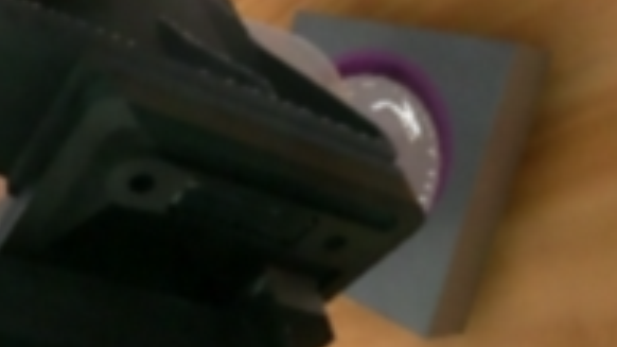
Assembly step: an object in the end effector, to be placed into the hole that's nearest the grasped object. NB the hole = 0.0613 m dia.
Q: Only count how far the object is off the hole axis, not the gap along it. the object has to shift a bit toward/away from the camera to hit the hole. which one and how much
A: away, 12.3 mm
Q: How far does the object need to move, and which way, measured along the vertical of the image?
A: 5.8 mm toward the top
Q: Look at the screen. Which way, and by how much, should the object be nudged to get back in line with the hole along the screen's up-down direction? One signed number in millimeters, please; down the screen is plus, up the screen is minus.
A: -5.8 mm
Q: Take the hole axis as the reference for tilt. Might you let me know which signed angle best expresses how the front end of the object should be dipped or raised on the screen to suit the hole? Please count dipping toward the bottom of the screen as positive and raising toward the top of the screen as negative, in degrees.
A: -3°
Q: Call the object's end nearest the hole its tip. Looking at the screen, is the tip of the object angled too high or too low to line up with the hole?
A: Too low
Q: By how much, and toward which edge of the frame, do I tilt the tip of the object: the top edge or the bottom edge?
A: 3° toward the top edge
